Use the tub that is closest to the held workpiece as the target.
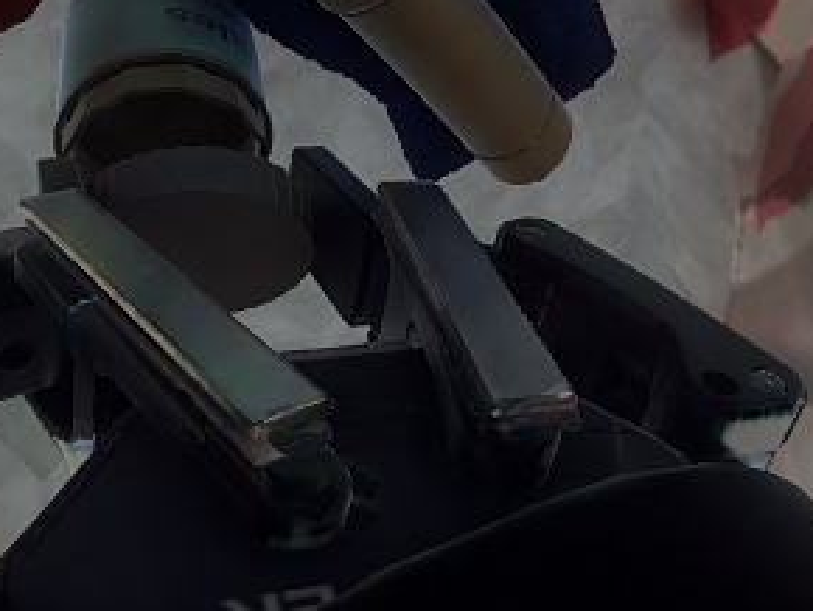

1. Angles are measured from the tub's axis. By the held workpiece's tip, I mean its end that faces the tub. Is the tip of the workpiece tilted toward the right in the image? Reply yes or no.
yes

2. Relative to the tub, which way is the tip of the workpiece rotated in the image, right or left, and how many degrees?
Right, 2 degrees

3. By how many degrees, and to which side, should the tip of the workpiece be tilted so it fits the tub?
2° to the left

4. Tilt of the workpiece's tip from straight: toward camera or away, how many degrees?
Toward, 10°

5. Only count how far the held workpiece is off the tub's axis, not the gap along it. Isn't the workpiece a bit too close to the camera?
No

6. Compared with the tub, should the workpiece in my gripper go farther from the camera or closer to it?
It should go closer to the camera.

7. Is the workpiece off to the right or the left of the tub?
It's off to the right.
